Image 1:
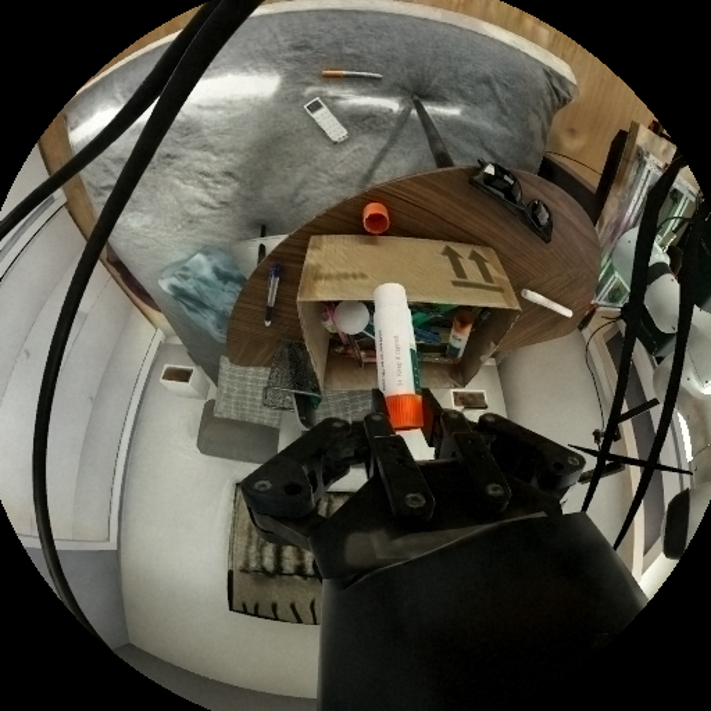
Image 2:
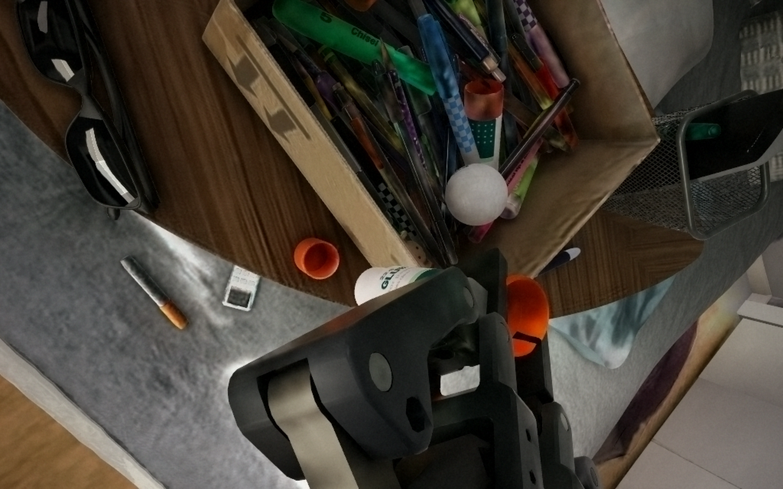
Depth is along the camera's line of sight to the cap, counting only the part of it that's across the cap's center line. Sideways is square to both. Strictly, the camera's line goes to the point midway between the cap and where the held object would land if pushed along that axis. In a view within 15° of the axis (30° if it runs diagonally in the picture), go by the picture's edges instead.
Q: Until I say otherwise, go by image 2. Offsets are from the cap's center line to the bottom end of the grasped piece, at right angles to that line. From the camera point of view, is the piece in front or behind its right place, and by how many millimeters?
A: In front, 3.9 mm

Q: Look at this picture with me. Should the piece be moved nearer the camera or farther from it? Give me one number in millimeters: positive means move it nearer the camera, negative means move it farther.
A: -3.9 mm

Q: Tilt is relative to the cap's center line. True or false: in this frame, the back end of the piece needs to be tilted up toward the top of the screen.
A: False

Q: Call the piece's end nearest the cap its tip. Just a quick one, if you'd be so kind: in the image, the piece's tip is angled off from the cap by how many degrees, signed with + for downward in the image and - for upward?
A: +8°
